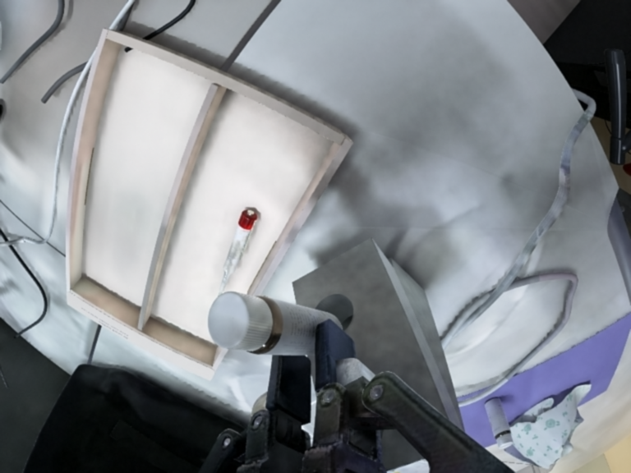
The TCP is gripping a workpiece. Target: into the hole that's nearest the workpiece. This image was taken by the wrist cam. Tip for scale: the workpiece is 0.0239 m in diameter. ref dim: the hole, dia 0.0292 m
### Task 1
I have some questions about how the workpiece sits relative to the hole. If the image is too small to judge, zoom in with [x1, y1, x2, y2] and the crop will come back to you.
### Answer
[220, 160, 460, 400]
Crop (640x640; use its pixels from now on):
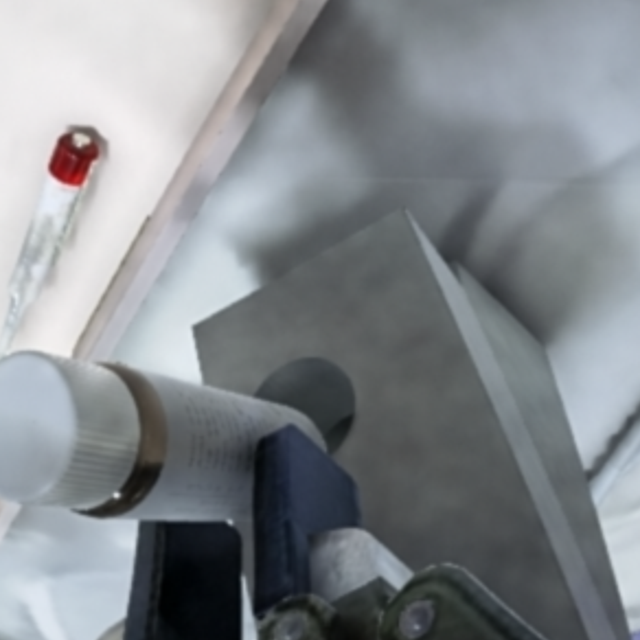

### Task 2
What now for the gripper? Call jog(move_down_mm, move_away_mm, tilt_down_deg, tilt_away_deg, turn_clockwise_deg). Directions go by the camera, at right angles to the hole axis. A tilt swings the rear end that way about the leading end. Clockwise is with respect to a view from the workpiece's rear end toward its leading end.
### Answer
jog(-11.5, 15.2, -11, 11, 0)

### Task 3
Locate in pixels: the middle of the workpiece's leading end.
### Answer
(278, 463)

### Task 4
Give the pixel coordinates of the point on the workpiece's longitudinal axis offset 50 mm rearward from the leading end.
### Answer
(134, 444)

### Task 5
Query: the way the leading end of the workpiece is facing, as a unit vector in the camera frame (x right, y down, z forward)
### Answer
[0.48, 0.31, 0.82]

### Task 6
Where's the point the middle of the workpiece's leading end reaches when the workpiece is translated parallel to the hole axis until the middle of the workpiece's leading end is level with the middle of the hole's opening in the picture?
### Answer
(316, 485)
